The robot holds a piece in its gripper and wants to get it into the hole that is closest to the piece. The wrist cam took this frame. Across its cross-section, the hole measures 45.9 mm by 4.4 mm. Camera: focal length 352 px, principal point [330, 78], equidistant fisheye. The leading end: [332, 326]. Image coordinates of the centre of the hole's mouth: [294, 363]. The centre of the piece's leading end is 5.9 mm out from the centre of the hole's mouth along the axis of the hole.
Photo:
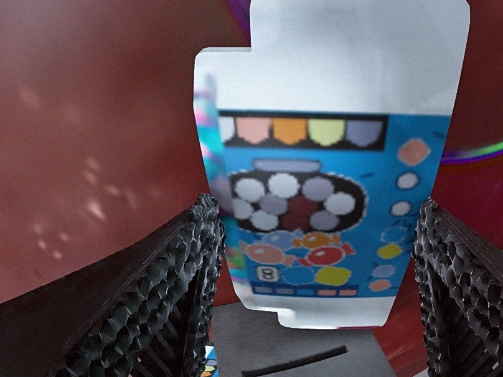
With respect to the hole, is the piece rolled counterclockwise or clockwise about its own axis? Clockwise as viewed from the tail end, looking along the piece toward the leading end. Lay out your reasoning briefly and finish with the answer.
Across its leading end, its midline runs from [284, 324] to [379, 325]
Matched to the hole, that would run from [286, 337] to [375, 313]
So it's rolled about 18° clockwise
So: Clockwise
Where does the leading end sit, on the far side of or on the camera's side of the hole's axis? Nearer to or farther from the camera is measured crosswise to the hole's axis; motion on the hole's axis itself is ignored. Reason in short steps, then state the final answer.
Leading end at [332, 326], hole at [294, 363]
Gap along the axis ≈ 5.9 mm
Pushed straight in, it lands at [333, 332]
Its miss has a component of 21.8 px away from the camera
Scale that way ≈ 1.93 px/mm
Offset = 21.8 / 1.93 = 11.3 mm
So: Far side
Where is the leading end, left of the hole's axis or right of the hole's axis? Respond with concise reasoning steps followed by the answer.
Leading end at [332, 326], hole at [294, 363]
Gap along the axis ≈ 5.9 mm
Pushed straight in, it lands at [333, 332]
Its miss has a component of 46.0 px right
Scale that way ≈ 2.35 px/mm
Offset = 46.0 / 2.35 = 19.6 mm
So: Right
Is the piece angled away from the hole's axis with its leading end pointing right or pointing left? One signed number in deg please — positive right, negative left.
-6
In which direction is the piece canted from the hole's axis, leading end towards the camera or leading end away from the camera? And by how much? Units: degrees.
6 degrees away
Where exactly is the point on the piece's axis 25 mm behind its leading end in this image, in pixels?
[335, 299]
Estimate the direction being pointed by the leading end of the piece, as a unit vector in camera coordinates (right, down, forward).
[-0.05, 0.91, 0.41]
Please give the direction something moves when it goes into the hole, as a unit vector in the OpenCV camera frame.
[0.08, 0.94, 0.34]
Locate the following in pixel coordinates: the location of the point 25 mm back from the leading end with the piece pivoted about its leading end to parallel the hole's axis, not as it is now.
[326, 295]
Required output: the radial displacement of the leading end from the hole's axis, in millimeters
22.6
